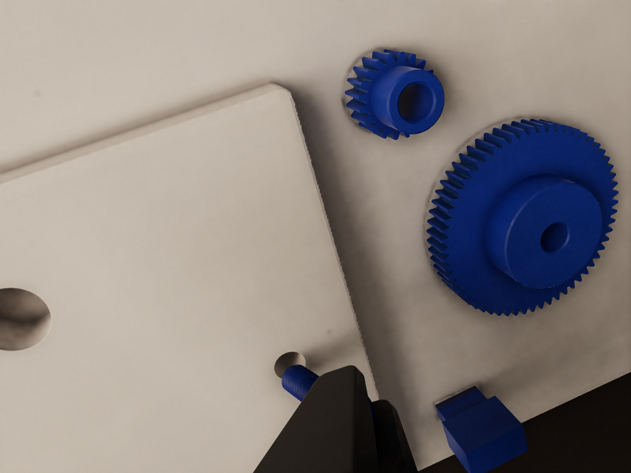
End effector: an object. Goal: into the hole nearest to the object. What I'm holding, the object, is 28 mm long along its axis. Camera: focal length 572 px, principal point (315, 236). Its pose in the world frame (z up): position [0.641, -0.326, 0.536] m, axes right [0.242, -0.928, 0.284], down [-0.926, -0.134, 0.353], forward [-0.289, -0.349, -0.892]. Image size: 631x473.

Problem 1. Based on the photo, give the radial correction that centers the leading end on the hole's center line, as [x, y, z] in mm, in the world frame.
[0.6, 0.1, 0.0]
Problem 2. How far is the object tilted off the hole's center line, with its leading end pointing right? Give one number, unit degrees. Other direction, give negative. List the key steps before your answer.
Leading end at (294, 377)
10 mm back along its center line: (313, 390)
If it were straight, that would be at (303, 399)
The difference has a component of 12.0 px right
At about 3.81 px/mm, that's 12.0 / 3.81 = 3.1 mm
Its rear end leans asin(3.1 / 10) = 18° that way, so its leading end points left
Answer: -18
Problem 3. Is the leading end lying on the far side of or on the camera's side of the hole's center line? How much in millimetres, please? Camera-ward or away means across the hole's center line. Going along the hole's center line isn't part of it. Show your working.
Leading end at (294, 377), hole at (290, 365)
Gap along the axis ≈ 5.1 mm
Pushed straight in, it lands at (289, 367)
Its miss has a component of 1.5 px away from the camera
Scale that way ≈ 2.84 px/mm
Offset = 1.5 / 2.84 = 0.5 mm
Answer: Far side, 0.5 mm
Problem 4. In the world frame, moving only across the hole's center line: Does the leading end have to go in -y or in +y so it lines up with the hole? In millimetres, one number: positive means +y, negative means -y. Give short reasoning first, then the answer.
Move right ≈ 0.3 mm, along [0.55, -0.83, 0.00]
Move away from the camera ≈ -0.5 mm, along [-0.83, -0.55, 0.00]
y: 0.3 × -0.83 + -0.5 × -0.55 = 0.0 mm
Answer: 0.0
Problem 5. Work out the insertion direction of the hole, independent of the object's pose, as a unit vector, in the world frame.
[0.00, 0.00, -1.00]
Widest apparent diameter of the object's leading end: 30 px
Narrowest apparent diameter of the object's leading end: 23 px
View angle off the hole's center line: 37°
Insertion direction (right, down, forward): [-0.28, -0.35, 0.89]
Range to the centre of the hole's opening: 16.8 cm
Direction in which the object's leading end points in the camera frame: [-0.53, -0.14, 0.84]
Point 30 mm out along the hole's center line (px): (320, 435)
